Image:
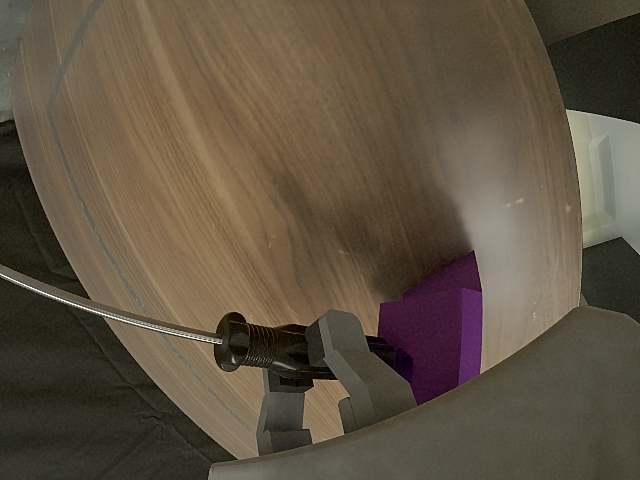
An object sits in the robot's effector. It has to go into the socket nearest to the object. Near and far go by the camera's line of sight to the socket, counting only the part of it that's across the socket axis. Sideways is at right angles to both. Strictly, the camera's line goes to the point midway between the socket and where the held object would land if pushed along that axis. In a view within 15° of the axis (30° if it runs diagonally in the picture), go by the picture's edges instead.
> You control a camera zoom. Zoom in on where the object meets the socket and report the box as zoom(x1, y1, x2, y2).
zoom(250, 240, 460, 450)
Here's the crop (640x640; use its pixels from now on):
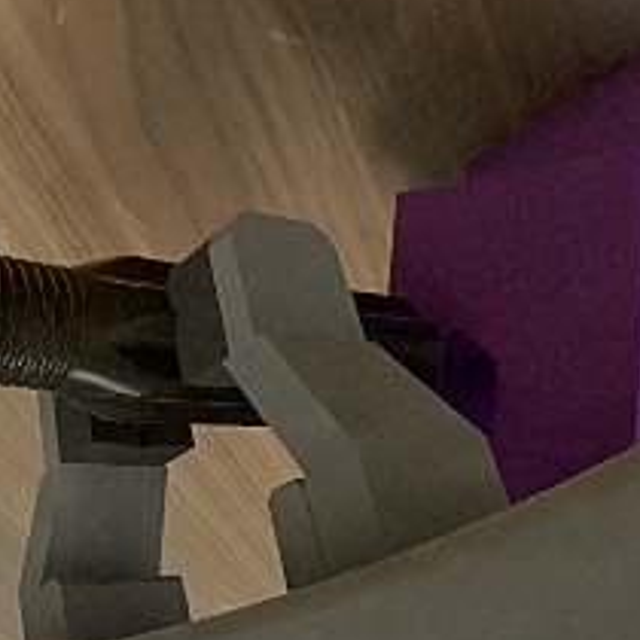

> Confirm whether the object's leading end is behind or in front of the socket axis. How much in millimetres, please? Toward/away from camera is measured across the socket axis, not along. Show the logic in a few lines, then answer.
Leading end at (405, 361), socket at (451, 397)
Gap along the axis ≈ 2.7 mm
Pushed straight in, it lands at (417, 361)
Its miss has a component of 36.4 px away from the viewer
Scale that way ≈ 3.63 px/mm
Offset = 36.4 / 3.63 = 10.0 mm
So: 10.0 mm behind

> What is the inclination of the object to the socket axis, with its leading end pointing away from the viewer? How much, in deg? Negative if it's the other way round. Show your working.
If it were straight, the object would be seen about 53° from end-on
It's seen about 40° from end-on
Its tail end leans 53 - 40 = 13° toward the viewer, so its leading end points away from the viewer
So: 13

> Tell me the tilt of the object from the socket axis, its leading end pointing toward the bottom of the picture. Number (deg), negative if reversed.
0

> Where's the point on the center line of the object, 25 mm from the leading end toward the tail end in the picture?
(301, 355)

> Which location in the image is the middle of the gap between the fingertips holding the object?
(167, 298)
